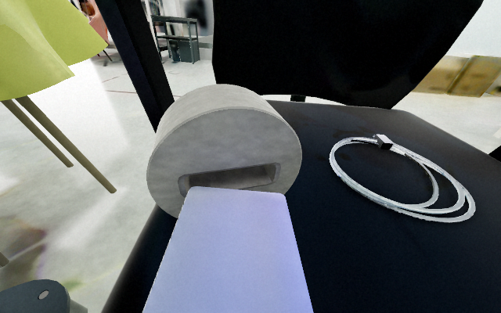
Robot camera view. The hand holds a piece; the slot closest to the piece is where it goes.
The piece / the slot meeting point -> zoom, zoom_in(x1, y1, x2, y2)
zoom_in(140, 123, 330, 313)
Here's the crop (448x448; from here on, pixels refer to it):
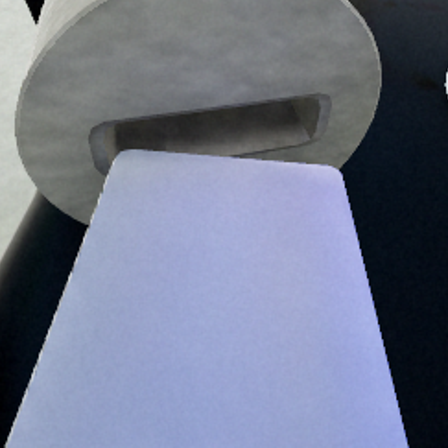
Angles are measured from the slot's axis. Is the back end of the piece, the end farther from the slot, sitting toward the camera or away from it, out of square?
Toward the camera
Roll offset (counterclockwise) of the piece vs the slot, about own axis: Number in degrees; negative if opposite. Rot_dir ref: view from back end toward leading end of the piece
-4
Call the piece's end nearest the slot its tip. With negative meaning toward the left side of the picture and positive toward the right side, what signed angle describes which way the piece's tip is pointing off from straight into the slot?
+14°
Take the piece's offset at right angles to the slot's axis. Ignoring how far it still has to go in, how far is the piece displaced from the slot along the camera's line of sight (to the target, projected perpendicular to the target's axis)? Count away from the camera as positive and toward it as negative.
+1.6 mm
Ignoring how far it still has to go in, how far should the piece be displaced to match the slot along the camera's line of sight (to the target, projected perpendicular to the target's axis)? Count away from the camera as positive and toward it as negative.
-1.6 mm
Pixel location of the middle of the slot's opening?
(219, 134)
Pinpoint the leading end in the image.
(230, 173)
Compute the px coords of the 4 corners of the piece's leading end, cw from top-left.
(120, 144), (339, 163), (327, 198), (122, 182)
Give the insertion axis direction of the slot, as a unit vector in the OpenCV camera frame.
[-0.28, -0.59, 0.76]
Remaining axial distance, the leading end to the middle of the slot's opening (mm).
12.8 mm
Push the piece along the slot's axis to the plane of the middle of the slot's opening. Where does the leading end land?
(220, 138)
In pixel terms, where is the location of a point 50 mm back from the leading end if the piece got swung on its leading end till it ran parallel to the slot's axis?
(295, 399)
